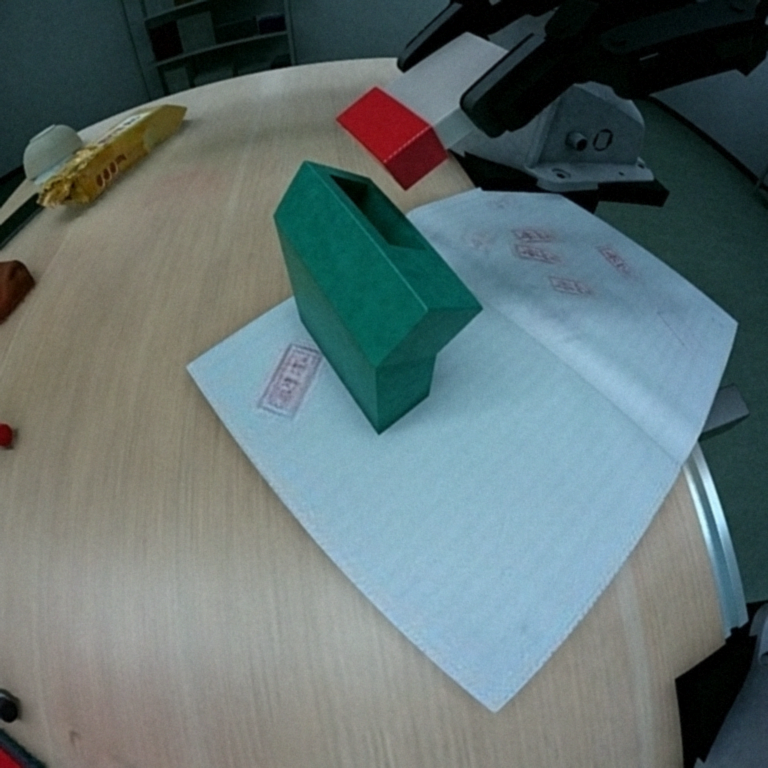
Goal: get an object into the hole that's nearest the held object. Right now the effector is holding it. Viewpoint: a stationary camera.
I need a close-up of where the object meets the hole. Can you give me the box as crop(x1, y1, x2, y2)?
crop(150, 0, 550, 400)
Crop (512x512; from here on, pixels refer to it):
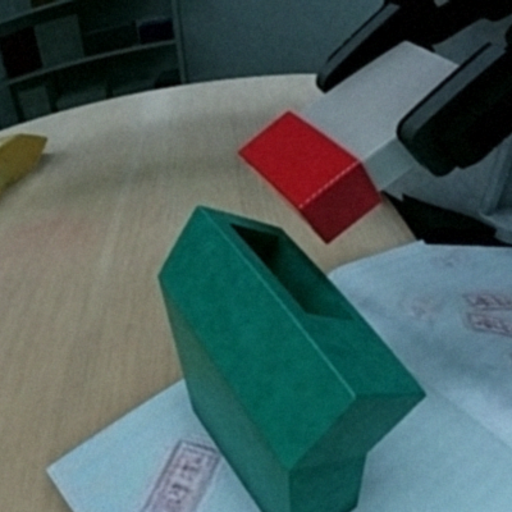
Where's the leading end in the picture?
[280, 196]
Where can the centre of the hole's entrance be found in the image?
[291, 269]
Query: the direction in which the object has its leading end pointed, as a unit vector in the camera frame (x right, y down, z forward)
[-0.75, 0.58, 0.31]
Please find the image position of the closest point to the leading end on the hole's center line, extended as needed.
[321, 229]
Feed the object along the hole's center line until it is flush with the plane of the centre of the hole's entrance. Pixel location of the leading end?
[253, 235]
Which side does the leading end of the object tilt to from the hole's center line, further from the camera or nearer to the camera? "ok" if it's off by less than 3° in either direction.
nearer
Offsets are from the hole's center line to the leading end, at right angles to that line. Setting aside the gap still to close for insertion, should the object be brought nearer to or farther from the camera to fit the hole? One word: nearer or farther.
nearer
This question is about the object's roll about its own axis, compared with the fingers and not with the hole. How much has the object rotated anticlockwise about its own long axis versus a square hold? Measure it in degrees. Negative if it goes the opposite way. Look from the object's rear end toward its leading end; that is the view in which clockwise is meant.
0
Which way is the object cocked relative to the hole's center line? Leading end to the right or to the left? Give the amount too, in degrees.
left, 14°
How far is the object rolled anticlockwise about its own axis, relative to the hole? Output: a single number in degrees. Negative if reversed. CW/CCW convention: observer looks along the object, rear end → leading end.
-5
